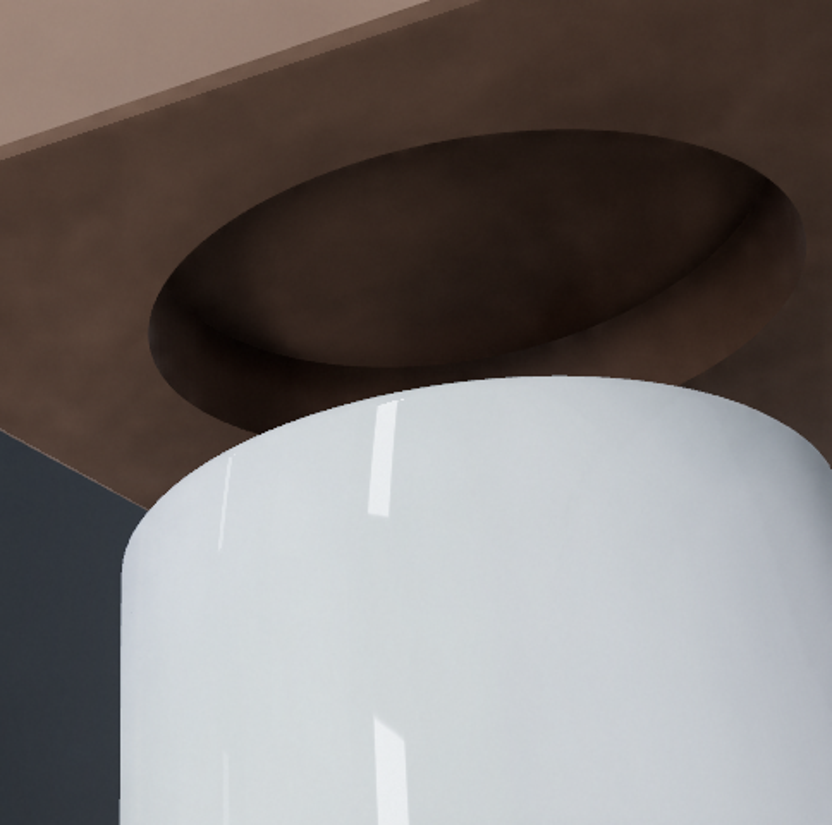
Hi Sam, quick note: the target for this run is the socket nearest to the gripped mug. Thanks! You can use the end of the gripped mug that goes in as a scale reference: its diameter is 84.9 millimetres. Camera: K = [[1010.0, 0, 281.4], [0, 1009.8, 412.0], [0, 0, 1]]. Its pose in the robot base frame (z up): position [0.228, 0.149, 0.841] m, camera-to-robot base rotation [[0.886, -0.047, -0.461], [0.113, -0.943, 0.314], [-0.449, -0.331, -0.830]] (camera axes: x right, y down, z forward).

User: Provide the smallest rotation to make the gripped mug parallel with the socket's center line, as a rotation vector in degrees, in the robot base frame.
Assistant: [10, 2, -4]
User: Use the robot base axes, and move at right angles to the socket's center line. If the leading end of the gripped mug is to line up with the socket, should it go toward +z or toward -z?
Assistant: -z
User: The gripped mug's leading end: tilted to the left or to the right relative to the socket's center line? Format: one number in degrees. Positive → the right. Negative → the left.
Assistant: -1
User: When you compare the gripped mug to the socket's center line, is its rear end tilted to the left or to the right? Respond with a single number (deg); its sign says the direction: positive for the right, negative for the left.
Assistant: 1
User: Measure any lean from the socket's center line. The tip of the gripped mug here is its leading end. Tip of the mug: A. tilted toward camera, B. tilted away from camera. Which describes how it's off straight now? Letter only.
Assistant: B
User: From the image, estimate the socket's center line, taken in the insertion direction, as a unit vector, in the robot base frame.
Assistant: [-0.19, 0.98, 0.00]
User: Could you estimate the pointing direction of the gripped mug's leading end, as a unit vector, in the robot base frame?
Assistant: [-0.25, 0.95, -0.17]
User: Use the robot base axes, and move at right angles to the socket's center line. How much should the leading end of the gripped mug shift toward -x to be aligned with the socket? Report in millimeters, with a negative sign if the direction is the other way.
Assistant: -4
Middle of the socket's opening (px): (464, 335)
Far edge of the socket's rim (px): (476, 444)
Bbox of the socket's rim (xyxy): [148, 129, 806, 450]
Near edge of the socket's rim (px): (442, 141)
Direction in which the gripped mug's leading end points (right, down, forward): [-0.04, -0.83, 0.56]
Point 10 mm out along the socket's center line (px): (473, 401)
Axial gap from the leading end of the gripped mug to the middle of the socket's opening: 33 mm
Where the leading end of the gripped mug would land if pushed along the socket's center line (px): (434, 338)
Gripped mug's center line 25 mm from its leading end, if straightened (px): (495, 783)
